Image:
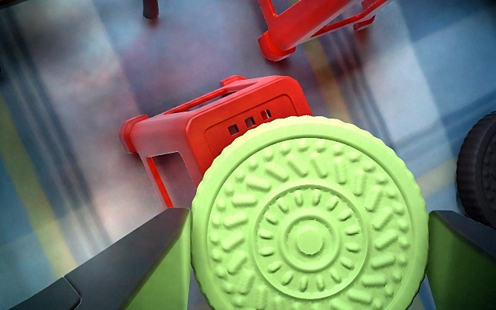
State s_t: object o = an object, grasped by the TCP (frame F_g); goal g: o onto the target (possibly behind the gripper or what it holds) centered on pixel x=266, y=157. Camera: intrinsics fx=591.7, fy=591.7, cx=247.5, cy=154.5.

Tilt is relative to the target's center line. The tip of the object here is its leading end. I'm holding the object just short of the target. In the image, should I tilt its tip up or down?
Down

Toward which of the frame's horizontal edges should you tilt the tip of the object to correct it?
Toward the bottom edge

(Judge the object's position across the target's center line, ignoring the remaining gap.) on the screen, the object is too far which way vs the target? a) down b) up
a

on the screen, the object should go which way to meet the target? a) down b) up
b

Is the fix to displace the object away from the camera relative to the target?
No

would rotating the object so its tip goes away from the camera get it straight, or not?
no

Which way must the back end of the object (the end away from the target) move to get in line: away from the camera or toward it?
Away from the camera
